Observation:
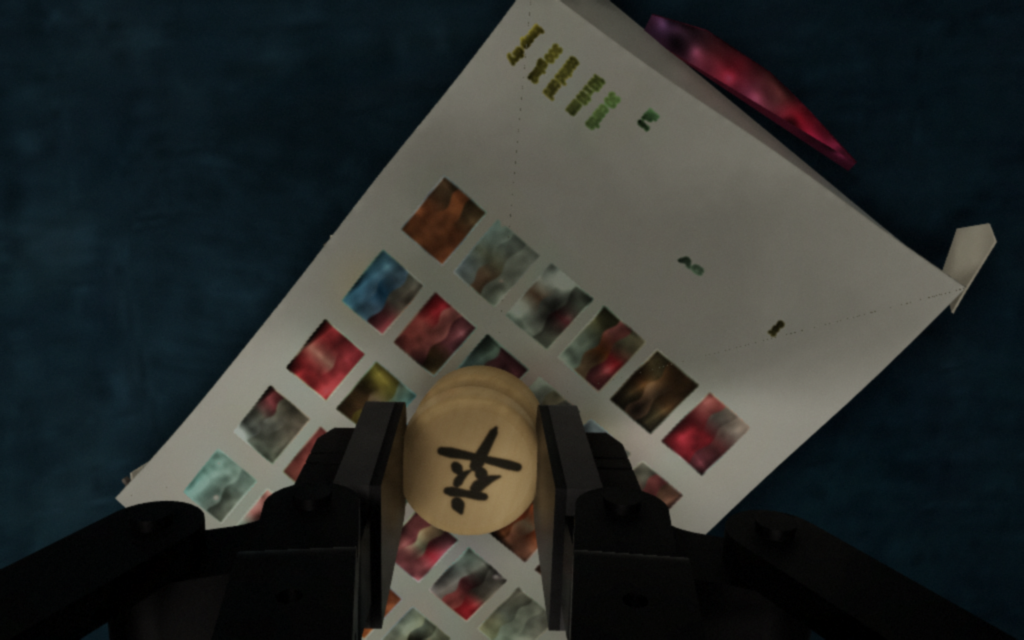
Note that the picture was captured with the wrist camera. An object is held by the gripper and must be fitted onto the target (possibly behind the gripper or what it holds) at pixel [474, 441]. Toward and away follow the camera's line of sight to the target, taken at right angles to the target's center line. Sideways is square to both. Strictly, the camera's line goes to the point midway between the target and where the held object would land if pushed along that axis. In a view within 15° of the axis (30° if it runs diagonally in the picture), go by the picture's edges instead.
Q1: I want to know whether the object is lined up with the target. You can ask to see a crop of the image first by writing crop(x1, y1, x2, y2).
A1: crop(370, 310, 620, 560)
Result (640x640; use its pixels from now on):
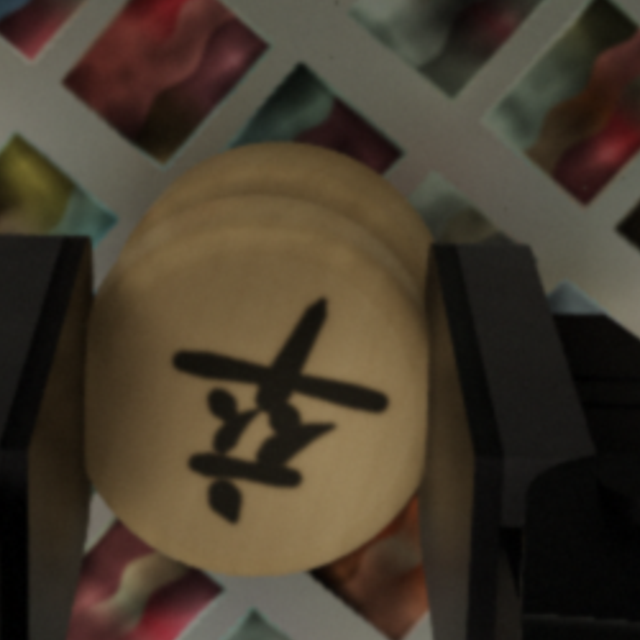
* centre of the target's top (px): (267, 335)
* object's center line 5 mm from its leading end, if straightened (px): (245, 387)

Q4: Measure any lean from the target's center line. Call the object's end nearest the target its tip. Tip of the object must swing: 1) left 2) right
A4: 2

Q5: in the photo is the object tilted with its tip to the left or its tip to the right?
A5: left
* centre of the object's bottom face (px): (258, 361)
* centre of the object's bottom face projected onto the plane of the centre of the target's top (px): (272, 333)
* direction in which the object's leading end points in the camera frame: [-0.03, -0.18, 0.98]
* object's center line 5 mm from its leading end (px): (257, 384)
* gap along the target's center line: 5.9 mm

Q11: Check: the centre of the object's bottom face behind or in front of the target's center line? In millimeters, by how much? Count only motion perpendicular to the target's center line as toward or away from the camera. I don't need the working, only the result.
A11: 0.4 mm in front

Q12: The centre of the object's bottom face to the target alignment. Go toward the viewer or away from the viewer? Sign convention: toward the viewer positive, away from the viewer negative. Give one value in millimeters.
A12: -0.4

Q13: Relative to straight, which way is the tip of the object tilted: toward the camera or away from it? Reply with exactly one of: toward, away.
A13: away
